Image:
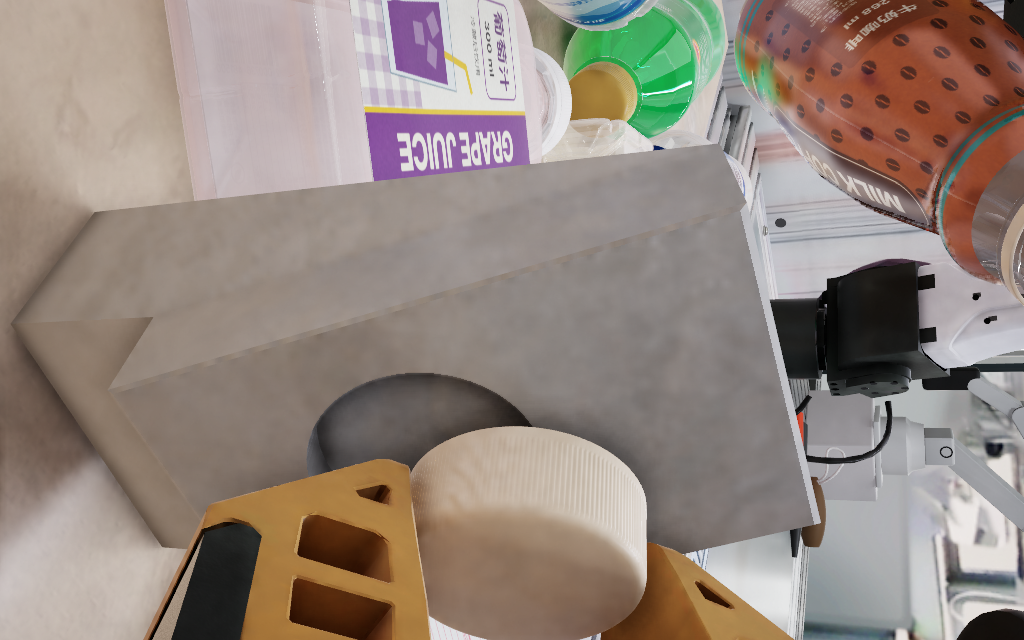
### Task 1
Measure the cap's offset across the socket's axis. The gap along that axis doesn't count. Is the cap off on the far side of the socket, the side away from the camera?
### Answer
Yes
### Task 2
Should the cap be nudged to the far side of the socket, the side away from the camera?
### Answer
No
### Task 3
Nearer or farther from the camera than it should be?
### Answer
farther
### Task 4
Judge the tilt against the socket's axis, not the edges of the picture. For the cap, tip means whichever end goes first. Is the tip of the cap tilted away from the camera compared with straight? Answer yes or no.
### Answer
no
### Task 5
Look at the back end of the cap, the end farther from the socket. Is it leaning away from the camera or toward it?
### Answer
Away
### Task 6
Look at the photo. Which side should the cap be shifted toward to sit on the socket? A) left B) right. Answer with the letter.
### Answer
A
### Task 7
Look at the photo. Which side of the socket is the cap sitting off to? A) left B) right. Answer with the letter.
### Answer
B
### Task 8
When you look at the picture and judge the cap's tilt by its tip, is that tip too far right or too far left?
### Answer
The tip is too far right.
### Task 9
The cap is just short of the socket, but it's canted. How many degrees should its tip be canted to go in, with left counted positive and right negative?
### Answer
+3°
